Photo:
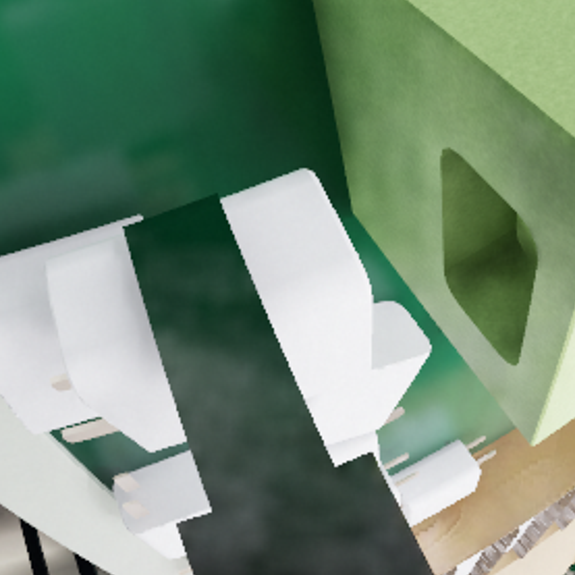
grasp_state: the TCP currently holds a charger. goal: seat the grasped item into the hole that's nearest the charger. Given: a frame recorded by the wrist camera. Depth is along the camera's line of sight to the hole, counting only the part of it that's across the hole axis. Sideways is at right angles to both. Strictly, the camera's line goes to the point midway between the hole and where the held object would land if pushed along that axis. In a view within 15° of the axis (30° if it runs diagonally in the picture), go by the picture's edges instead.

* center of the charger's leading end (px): [343, 279]
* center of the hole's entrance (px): [483, 267]
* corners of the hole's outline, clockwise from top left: [439, 133], [541, 237], [516, 375], [443, 286]
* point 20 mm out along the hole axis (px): [395, 318]
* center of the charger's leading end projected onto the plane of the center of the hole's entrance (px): [448, 222]
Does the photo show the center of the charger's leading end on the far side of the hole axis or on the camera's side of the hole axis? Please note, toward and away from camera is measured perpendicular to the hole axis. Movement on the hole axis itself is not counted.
far side
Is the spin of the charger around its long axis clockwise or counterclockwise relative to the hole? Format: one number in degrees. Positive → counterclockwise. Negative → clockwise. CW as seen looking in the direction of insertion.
-9
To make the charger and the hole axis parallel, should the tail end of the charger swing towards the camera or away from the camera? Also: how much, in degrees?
towards, 1 degree
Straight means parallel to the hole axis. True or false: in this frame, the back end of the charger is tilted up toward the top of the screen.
True
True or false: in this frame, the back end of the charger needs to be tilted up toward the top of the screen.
False
